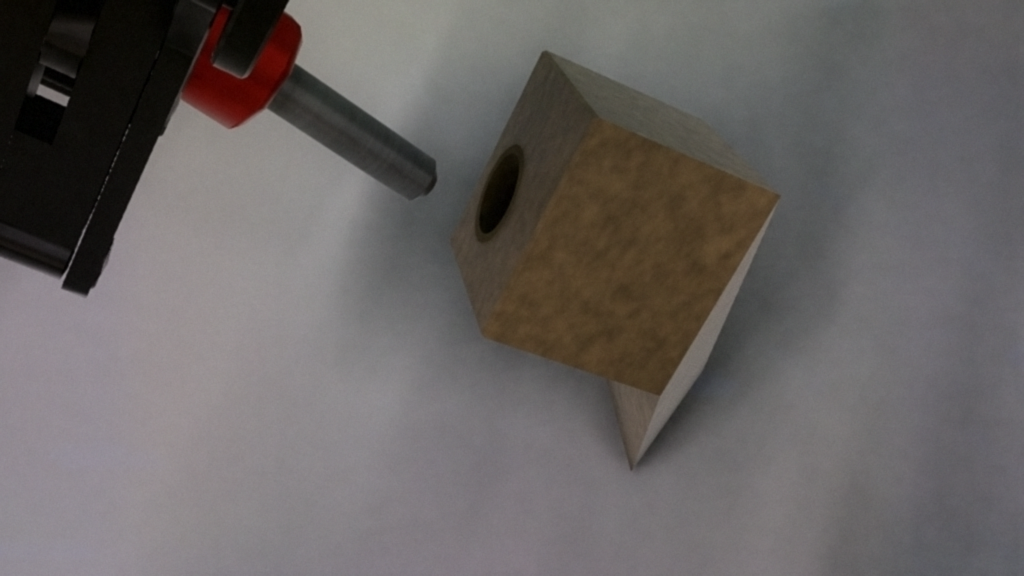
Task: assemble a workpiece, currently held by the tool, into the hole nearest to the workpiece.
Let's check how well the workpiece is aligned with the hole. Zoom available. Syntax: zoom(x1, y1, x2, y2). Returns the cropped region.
zoom(200, 0, 640, 440)
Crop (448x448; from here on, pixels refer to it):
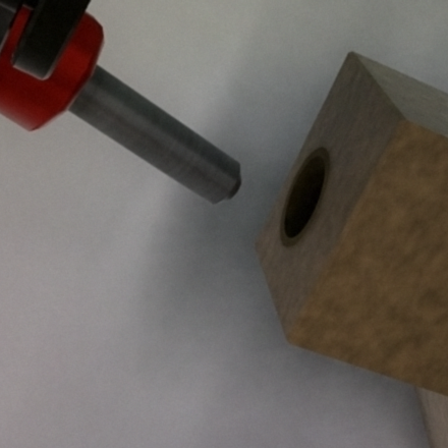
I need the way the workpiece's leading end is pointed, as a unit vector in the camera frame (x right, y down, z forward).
[0.72, 0.46, 0.51]
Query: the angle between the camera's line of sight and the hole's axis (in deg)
71°
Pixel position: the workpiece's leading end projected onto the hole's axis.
x=246, y=174
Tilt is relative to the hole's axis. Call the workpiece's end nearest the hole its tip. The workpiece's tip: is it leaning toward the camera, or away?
away
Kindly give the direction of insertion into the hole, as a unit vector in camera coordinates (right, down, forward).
[0.88, 0.31, 0.36]
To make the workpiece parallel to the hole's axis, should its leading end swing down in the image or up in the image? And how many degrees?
Up, 12°
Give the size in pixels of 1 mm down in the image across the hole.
7.2
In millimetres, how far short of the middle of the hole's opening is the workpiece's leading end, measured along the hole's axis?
8.8 mm
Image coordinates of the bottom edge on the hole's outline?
x=288, y=237
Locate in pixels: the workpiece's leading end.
x=232, y=188
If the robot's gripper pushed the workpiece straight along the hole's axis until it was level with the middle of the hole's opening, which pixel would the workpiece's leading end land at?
x=289, y=209
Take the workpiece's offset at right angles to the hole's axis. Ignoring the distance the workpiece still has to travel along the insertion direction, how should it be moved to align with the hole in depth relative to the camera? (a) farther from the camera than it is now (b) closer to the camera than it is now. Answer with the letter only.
b
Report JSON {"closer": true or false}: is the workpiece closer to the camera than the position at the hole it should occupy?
{"closer": false}
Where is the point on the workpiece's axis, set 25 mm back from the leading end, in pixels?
x=84, y=88
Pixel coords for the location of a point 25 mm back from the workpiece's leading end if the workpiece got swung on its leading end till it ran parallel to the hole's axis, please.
x=60, y=123
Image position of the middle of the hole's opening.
x=304, y=197
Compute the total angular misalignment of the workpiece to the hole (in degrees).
15°
